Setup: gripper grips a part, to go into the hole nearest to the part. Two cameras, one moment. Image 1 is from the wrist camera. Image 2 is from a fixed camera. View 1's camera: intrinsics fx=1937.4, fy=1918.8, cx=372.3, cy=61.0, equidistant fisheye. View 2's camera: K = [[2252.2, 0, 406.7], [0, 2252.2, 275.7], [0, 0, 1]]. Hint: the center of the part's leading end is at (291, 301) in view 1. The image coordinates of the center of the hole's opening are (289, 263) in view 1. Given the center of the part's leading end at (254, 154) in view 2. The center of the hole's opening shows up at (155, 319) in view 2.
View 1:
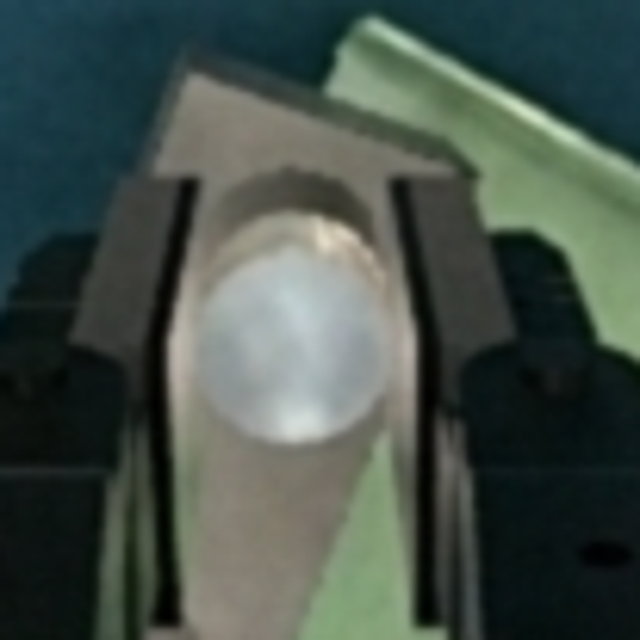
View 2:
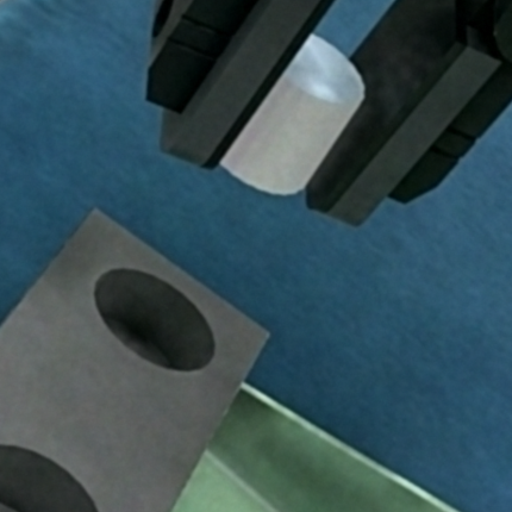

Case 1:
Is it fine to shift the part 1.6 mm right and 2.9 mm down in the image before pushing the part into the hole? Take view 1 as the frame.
No. Tilt the part's back end 3.4° right, pivoting on its leading end. Then make that move, and push it straight in.
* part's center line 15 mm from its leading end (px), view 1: (292, 345)
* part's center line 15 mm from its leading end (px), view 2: (309, 71)
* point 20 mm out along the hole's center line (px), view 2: (230, 219)
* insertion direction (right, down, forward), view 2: [-0.56, 0.68, 0.47]
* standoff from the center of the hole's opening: 29.1 mm
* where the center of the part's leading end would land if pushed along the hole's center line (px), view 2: (145, 301)
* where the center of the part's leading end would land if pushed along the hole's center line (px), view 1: (273, 236)
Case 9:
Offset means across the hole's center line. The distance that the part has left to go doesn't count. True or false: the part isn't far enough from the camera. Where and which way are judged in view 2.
False
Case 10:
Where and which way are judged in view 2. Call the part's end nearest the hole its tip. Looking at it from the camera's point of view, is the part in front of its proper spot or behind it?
behind
